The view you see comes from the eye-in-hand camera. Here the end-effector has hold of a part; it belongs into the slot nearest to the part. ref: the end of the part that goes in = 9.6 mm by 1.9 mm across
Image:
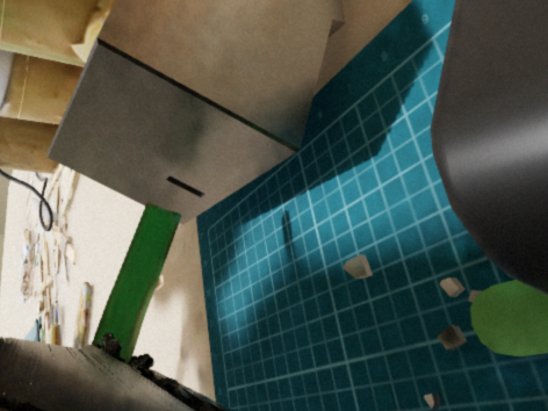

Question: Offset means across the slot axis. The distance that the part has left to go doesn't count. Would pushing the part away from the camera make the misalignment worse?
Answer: Yes
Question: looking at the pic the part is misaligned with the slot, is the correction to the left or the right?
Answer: to the right
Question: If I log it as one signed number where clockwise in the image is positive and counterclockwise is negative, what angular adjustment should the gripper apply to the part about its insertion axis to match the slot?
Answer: 11°
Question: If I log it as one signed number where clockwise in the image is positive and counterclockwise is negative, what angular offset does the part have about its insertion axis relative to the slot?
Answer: -11°
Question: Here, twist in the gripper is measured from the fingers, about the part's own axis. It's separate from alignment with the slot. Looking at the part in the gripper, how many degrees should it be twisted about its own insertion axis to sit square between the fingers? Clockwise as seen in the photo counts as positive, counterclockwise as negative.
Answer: 9°
